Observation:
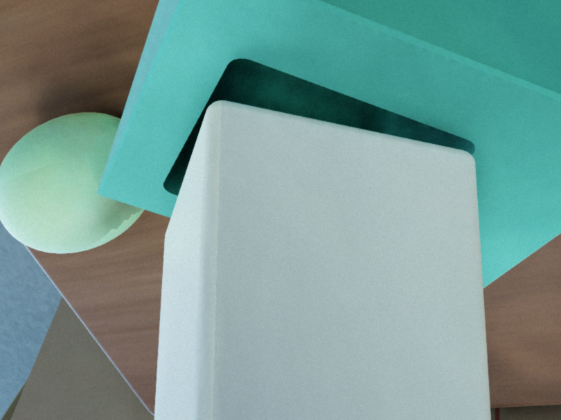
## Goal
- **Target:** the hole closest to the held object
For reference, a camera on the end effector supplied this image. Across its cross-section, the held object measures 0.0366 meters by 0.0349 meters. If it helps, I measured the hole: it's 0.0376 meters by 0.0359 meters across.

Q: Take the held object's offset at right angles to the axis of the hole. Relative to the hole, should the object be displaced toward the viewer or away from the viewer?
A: Away from the viewer
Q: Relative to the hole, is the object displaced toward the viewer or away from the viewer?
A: Toward the viewer
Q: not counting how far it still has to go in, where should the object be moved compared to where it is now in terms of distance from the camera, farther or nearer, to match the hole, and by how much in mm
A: farther, 2.0 mm
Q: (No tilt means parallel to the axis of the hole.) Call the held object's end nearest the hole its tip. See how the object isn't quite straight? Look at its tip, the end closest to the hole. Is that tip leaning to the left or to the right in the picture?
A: Left
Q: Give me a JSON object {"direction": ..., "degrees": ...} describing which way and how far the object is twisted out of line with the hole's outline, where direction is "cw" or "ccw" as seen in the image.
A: {"direction": "ccw", "degrees": 6.7}
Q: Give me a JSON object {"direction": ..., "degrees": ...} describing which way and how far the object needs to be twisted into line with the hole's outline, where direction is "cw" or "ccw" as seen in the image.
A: {"direction": "cw", "degrees": 6.7}
